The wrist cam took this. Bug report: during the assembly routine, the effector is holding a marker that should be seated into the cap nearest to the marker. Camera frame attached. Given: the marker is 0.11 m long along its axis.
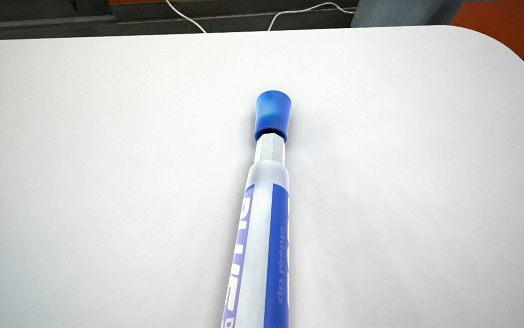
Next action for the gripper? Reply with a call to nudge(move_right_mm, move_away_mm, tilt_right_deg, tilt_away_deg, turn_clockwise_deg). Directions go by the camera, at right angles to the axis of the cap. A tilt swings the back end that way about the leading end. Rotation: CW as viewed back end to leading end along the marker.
nudge(-0.5, 2.8, 0, 12, 0)
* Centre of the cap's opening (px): [270, 138]
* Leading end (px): [271, 143]
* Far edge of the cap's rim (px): [269, 147]
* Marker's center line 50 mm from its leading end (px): [262, 245]
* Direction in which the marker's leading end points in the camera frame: [0.08, -0.70, 0.71]
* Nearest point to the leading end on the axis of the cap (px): [269, 147]
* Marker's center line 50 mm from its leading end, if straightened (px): [260, 256]
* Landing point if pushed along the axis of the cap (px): [272, 134]
